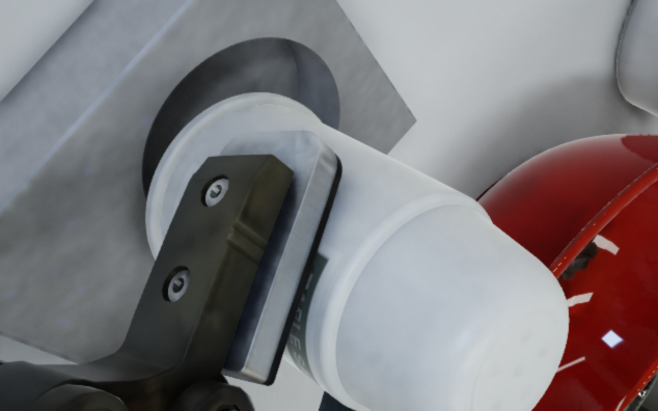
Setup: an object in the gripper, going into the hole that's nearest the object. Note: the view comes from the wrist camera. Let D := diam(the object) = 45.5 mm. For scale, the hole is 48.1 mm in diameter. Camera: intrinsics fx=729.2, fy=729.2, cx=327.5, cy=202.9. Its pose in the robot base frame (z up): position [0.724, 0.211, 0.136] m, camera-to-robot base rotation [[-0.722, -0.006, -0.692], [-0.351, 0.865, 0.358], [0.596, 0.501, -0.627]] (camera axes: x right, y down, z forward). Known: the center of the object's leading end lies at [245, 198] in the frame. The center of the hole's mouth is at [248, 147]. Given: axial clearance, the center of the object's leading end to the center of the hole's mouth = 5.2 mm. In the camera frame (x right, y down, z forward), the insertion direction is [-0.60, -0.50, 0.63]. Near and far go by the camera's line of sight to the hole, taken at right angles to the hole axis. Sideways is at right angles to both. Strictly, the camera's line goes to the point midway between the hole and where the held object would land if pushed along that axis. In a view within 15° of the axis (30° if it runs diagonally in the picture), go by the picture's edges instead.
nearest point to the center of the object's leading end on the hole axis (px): [262, 158]

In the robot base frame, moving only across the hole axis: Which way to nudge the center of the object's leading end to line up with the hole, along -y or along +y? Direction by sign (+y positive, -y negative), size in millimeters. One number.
-9

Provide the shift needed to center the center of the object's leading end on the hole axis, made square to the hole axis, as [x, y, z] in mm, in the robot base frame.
[-0.6, -9.4, 0.0]
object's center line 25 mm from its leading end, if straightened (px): [315, 264]

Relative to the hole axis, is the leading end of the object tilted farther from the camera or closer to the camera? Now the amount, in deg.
7° farther

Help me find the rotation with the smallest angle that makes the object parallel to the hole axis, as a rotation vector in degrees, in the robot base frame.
[-10, -3, 0]
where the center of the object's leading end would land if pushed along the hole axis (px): [233, 186]

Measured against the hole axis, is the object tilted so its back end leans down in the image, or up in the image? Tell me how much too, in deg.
7° up

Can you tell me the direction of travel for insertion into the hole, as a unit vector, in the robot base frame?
[0.00, 0.00, -1.00]

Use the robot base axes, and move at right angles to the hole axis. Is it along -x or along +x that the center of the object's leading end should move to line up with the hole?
-x

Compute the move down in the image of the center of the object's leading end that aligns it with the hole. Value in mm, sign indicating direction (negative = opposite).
-8

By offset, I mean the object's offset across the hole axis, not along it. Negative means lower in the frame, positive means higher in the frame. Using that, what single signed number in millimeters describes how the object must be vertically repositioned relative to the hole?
+8 mm
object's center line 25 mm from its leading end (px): [317, 244]
